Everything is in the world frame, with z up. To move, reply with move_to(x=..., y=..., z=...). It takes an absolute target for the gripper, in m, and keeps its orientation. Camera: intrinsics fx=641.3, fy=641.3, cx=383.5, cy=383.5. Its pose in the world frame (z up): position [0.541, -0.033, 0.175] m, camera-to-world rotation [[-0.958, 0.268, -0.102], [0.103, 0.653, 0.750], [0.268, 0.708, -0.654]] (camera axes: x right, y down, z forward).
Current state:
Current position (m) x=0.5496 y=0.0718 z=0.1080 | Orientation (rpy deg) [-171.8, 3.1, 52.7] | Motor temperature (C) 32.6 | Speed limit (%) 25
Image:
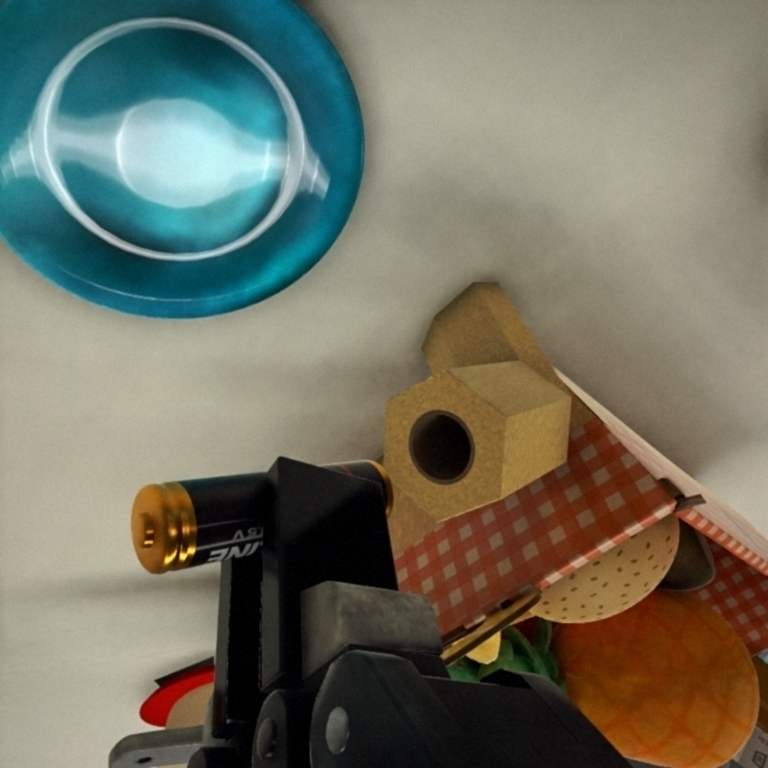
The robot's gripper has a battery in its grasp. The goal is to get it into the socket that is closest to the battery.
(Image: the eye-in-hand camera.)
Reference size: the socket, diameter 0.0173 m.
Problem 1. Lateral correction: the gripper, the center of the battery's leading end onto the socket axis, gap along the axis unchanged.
move_to(x=0.5510, y=0.0701, z=0.1037)
